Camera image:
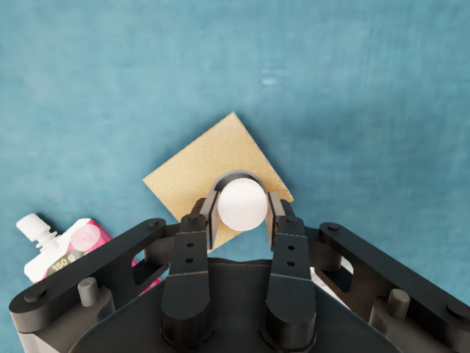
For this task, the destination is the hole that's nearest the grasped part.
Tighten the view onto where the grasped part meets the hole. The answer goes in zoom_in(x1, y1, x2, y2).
zoom_in(190, 140, 300, 250)
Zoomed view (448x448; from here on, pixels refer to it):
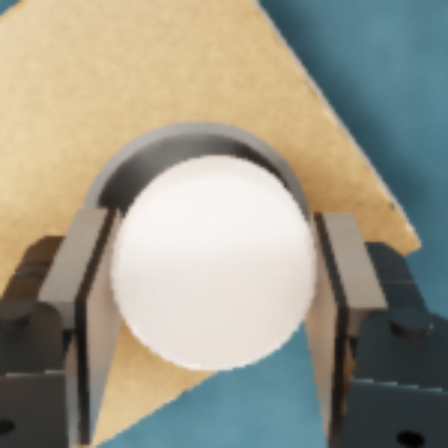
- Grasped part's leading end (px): (212, 245)
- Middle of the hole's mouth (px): (194, 230)
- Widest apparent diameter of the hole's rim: 206 px
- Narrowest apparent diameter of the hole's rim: 189 px
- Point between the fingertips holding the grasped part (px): (213, 279)
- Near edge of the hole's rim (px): (195, 131)
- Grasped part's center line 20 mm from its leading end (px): (212, 272)
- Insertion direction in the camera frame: [0.02, -0.30, 0.95]
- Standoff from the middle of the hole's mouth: 5.9 mm

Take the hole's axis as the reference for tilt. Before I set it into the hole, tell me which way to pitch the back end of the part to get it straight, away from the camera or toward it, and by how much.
Away from the camera by 11°
